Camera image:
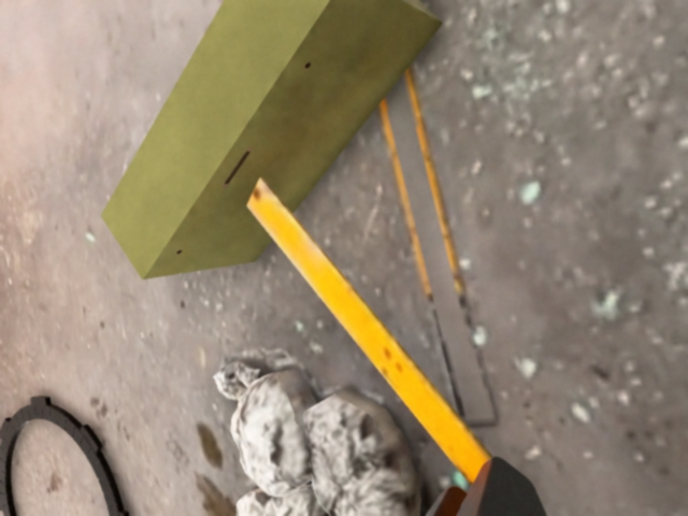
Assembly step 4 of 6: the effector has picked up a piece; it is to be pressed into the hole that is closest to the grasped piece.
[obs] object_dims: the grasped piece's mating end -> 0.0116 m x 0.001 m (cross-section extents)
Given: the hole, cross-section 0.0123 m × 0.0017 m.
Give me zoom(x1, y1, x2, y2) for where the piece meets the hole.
zoom(220, 120, 420, 320)
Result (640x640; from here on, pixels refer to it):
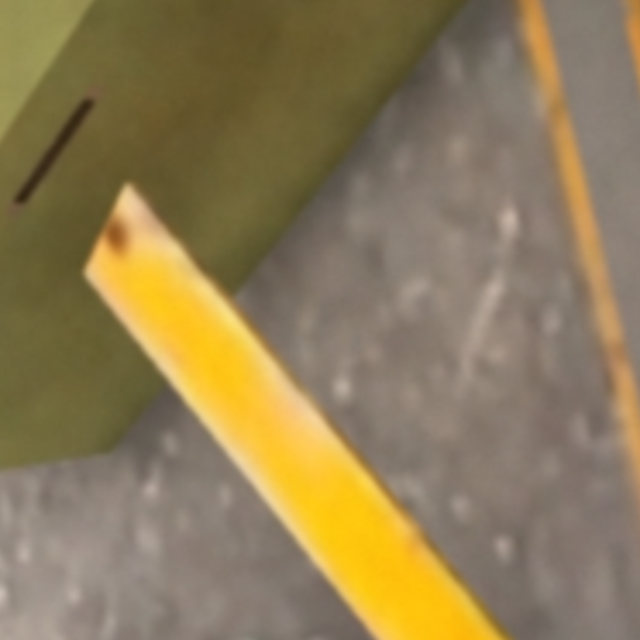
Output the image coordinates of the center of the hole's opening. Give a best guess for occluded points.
(54, 152)
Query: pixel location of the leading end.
(107, 226)
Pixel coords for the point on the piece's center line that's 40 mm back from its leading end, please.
(396, 577)
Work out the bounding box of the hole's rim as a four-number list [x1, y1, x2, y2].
[16, 99, 93, 202]
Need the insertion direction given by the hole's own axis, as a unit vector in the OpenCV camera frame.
[-0.59, -0.74, 0.30]
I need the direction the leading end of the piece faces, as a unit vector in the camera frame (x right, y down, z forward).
[-0.62, -0.73, 0.28]
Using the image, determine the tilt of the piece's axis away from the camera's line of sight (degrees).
64°
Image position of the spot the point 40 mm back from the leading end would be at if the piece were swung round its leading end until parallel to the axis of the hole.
(383, 584)
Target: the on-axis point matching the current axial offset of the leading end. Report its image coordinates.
(106, 219)
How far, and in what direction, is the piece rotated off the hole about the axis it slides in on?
14 degrees counterclockwise
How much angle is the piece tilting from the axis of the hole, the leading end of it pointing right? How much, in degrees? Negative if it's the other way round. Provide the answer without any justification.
-2
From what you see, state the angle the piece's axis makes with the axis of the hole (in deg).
2°
